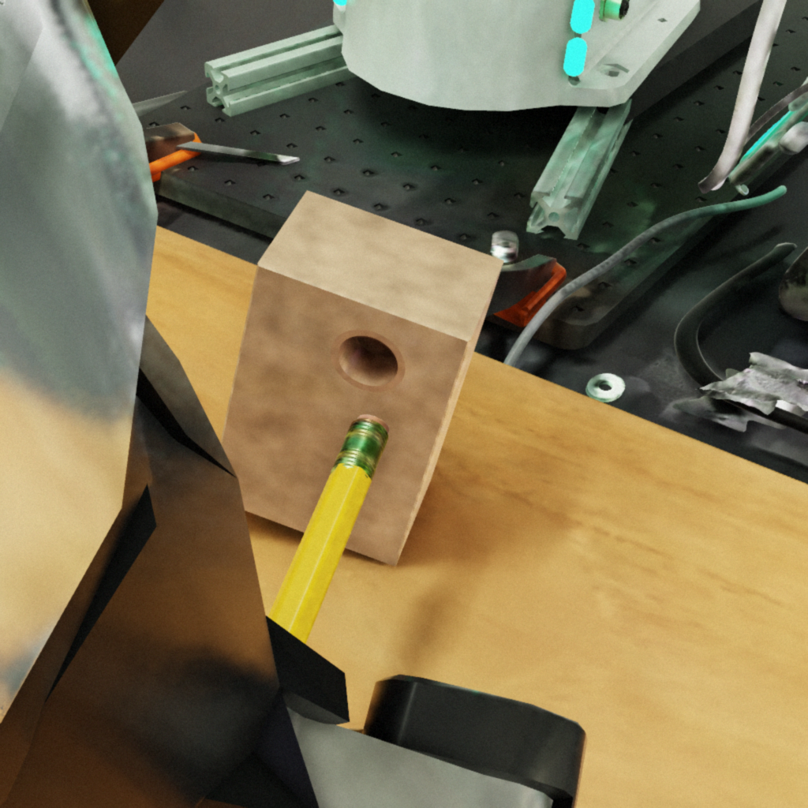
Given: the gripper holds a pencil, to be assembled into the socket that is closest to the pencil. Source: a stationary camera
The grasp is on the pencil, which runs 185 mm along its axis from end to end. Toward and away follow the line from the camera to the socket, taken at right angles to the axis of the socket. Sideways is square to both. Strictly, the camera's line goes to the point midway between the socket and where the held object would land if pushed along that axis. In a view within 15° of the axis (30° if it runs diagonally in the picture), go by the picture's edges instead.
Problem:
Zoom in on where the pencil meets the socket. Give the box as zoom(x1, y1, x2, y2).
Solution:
zoom(270, 280, 500, 510)
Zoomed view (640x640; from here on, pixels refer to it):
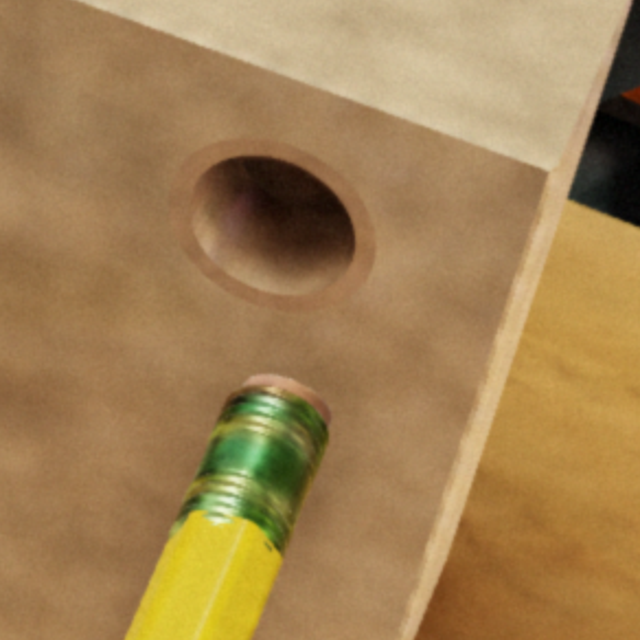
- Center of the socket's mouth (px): (271, 225)
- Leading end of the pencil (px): (290, 394)
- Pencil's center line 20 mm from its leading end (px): (218, 566)
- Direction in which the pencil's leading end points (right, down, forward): [0.26, -0.64, 0.73]
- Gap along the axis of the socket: 10.9 mm
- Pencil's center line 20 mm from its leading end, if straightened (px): (216, 549)
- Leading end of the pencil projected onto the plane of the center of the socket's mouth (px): (328, 315)
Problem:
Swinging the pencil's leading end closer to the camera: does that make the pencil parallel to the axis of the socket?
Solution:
No
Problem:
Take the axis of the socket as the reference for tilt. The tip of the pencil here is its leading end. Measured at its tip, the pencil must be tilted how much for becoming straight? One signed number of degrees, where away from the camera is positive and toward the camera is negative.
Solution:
+4°
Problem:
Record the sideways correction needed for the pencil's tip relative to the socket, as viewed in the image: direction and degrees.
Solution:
Right, 2°
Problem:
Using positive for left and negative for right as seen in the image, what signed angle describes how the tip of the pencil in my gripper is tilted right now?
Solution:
2°
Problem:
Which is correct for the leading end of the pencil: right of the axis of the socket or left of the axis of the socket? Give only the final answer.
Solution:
Right
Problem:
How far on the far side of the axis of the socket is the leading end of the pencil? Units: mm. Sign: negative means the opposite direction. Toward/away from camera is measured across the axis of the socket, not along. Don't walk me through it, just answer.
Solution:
+5.6
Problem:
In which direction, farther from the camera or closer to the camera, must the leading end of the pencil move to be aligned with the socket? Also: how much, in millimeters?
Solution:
Closer, 5.6 mm
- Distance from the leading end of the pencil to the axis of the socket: 9.2 mm
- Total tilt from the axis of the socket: 5 deg
